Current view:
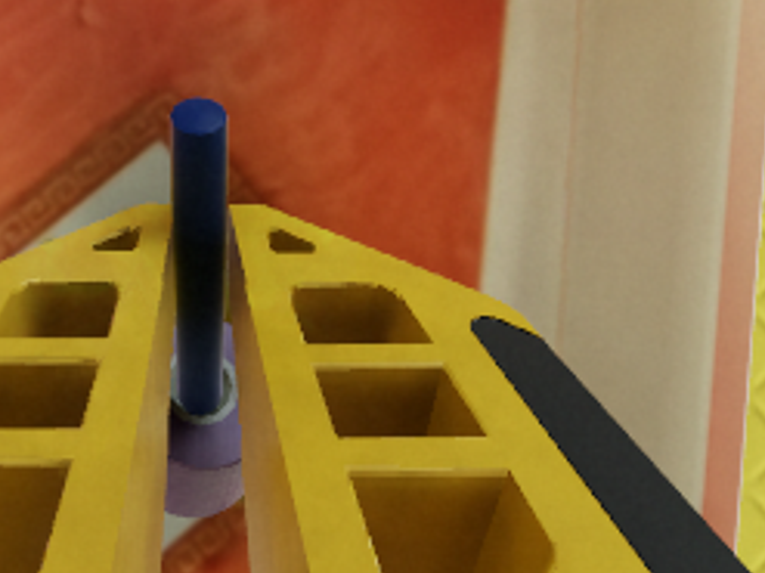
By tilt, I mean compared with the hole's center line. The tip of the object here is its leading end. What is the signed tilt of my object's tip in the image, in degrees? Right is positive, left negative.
7.4°
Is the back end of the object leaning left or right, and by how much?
Left, 7.4°
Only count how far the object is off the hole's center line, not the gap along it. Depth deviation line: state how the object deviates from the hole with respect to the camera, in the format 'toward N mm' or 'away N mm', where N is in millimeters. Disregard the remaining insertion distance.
toward 2.5 mm
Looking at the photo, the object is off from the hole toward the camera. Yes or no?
Yes
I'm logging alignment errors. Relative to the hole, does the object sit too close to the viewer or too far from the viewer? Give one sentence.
It sits too close to the viewer.
